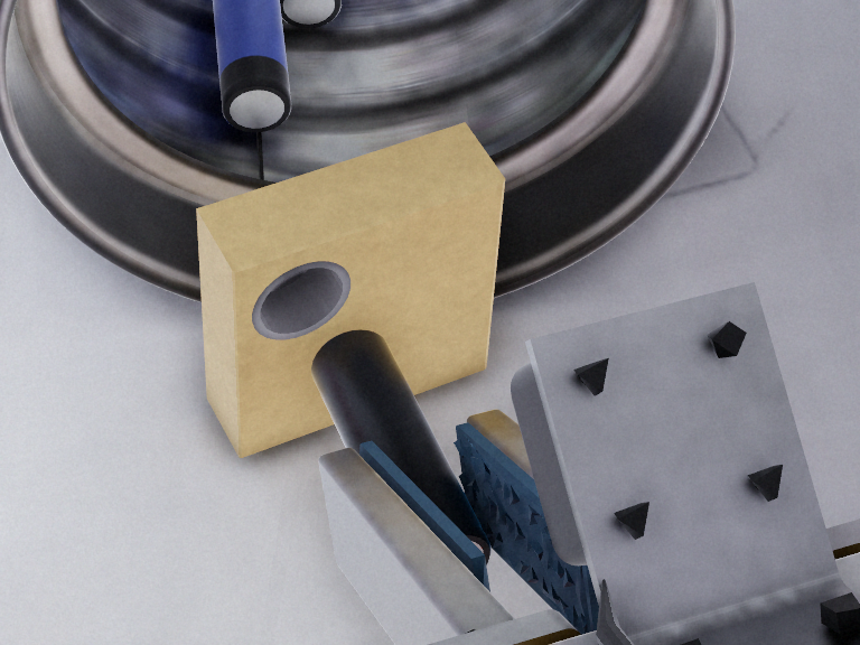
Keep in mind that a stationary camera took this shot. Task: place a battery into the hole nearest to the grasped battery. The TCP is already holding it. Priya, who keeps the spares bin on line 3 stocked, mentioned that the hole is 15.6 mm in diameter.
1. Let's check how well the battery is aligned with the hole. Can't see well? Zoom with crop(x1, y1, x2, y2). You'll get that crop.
crop(120, 170, 460, 510)
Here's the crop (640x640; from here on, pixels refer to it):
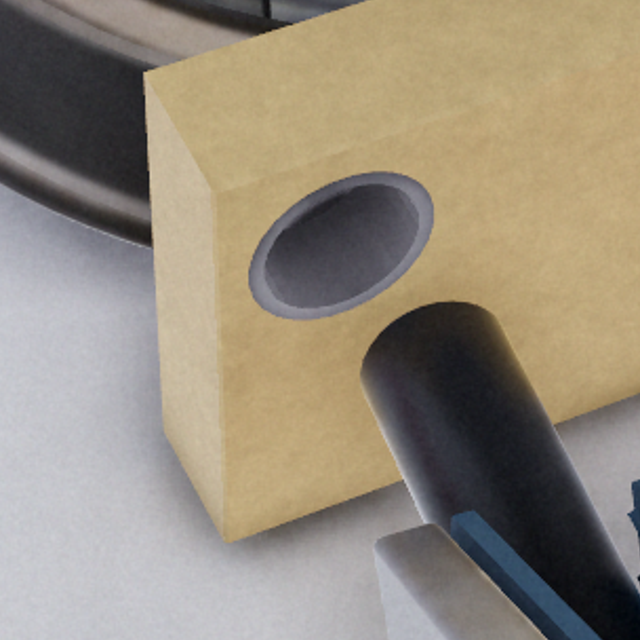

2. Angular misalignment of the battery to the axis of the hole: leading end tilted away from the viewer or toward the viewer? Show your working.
If it were straight, the battery would be seen about 55° from end-on
It's seen about 48° from end-on
Its rear end leans 55 - 48 = 7° toward the viewer, so its leading end points away from the viewer
Answer: away

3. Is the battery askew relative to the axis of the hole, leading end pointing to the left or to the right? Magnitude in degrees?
4 degrees right

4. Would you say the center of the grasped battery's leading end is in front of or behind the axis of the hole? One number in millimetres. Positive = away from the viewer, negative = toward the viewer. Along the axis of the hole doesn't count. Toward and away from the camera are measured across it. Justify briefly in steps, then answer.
Leading end at (425, 345), hole at (342, 246)
Gap along the axis ≈ 9.1 mm
Pushed straight in, it lands at (384, 277)
Its miss has a component of 47.9 px away from the viewer
Scale that way ≈ 6.41 px/mm
Offset = 47.9 / 6.41 = 7.5 mm
Answer: 7.5
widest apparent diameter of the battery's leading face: 146 px
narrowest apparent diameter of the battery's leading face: 98 px
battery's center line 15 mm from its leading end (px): (480, 456)
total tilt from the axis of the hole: 8 degrees
